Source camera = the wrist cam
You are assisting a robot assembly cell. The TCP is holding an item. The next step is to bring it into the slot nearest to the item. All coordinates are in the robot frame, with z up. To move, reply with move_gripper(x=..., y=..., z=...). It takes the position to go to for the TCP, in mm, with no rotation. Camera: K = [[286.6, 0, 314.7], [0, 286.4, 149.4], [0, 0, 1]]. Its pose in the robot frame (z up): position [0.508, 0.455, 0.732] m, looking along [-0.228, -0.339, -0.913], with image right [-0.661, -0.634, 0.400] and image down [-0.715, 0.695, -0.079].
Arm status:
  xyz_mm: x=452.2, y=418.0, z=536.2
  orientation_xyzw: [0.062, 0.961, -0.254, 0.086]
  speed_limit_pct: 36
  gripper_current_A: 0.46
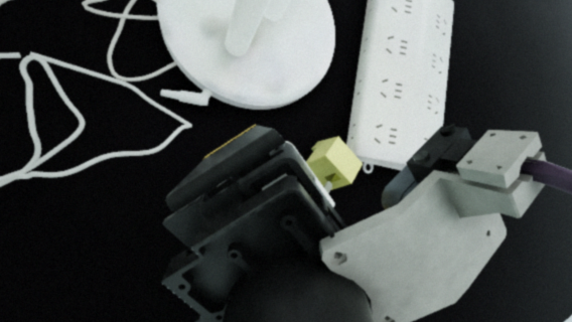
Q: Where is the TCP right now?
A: x=452.2, y=418.0, z=536.2

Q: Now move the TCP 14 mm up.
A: move_gripper(x=452.2, y=418.0, z=550.2)
